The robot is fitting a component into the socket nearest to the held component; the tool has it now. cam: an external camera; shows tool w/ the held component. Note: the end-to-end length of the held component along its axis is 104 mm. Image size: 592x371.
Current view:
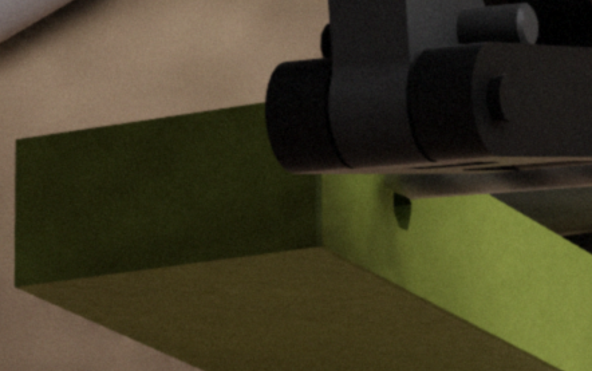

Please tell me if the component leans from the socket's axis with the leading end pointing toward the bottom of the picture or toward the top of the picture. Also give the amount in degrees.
Up, 3.1°
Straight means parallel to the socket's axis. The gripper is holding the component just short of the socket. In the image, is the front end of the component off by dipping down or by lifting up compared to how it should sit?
up
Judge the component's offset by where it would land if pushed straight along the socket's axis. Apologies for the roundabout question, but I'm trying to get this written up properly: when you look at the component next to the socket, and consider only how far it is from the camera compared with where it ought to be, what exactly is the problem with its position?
It's too close to the camera
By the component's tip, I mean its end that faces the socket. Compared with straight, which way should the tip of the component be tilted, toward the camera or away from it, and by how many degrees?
Toward the camera, 1.9°
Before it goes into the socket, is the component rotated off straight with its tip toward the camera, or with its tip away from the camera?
It's rotated with its tip away from the camera.
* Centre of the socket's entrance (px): (402, 207)
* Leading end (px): (387, 181)
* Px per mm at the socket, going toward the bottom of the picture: 7.6
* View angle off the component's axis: 64.4°
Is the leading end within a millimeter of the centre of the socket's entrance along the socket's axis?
Yes
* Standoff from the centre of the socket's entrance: 0.4 mm
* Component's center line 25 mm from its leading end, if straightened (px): (564, 156)
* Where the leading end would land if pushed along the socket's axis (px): (384, 181)
